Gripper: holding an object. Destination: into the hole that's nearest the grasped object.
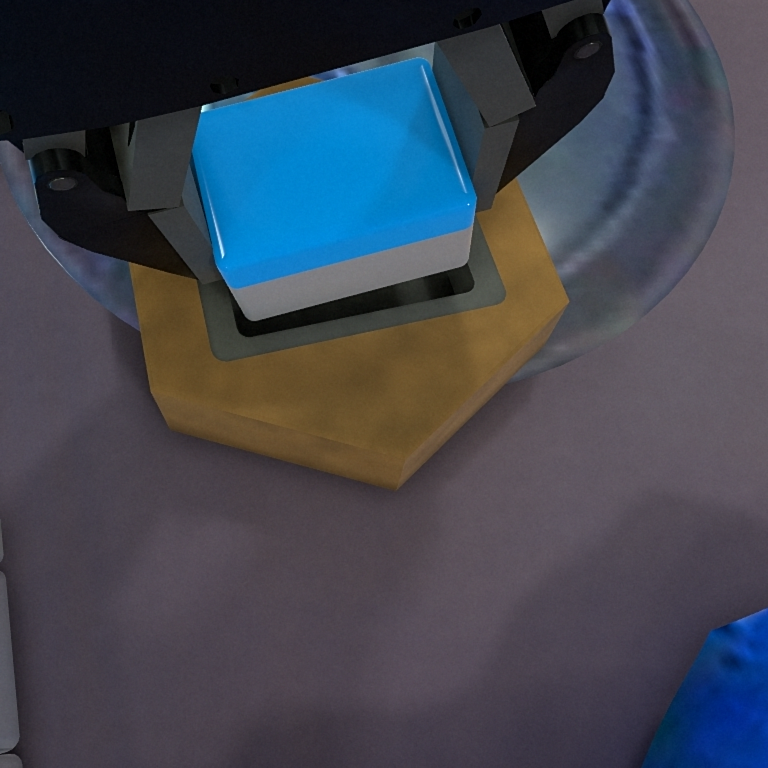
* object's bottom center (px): [340, 225]
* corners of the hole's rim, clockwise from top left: [206, 192], [426, 155], [477, 290], [239, 339]
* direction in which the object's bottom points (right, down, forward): [0.04, 0.30, 0.95]
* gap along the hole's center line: 5.6 mm
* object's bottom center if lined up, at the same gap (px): [340, 226]
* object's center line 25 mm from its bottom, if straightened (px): [342, 149]
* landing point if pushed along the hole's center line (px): [339, 239]
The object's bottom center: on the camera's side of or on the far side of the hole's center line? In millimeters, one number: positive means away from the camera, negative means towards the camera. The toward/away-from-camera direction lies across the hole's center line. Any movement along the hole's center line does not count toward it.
+0.3
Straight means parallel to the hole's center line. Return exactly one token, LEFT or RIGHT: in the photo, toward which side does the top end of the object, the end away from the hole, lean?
LEFT
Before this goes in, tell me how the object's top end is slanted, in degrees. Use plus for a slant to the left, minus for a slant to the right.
+7°
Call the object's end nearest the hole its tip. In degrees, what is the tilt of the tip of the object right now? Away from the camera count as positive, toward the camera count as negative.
+7°
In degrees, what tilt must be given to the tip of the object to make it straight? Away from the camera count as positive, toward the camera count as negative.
-7°
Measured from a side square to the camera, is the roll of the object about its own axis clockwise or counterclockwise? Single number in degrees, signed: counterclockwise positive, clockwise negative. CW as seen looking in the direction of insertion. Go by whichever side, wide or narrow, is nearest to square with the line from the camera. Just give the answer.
+4
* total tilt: 10°
